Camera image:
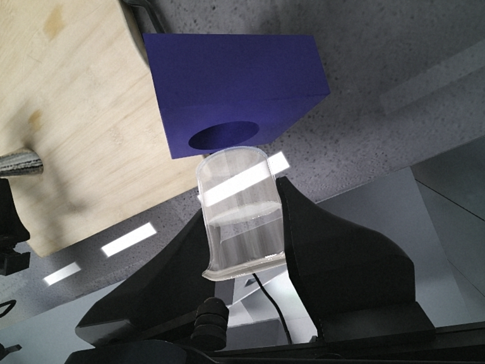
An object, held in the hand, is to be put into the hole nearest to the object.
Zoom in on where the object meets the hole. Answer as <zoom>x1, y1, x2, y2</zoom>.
<zoom>60, 20, 330, 290</zoom>
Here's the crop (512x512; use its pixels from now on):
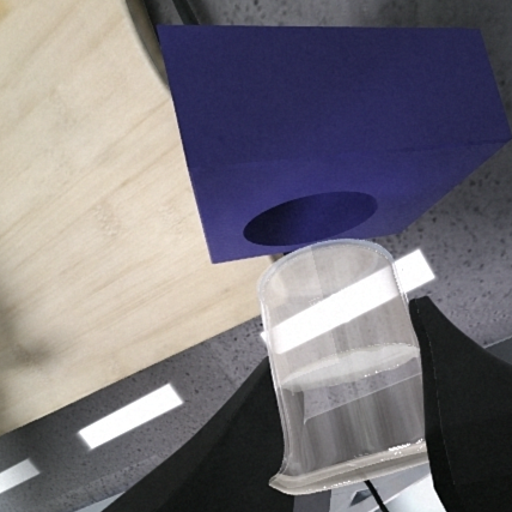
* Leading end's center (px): (324, 269)

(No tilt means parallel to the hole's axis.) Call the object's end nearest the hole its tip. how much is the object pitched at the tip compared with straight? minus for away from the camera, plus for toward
-13.8°

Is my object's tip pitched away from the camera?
Yes.
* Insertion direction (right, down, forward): [-0.24, -0.97, 0.09]

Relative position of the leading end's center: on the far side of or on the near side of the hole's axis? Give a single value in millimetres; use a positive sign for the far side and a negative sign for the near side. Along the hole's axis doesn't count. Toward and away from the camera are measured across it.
-4
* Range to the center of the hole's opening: 13.1 cm
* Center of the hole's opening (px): (312, 222)
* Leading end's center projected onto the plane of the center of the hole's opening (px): (312, 218)
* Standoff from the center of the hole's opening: 17 mm
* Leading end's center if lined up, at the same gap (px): (324, 271)
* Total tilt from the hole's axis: 13.8°
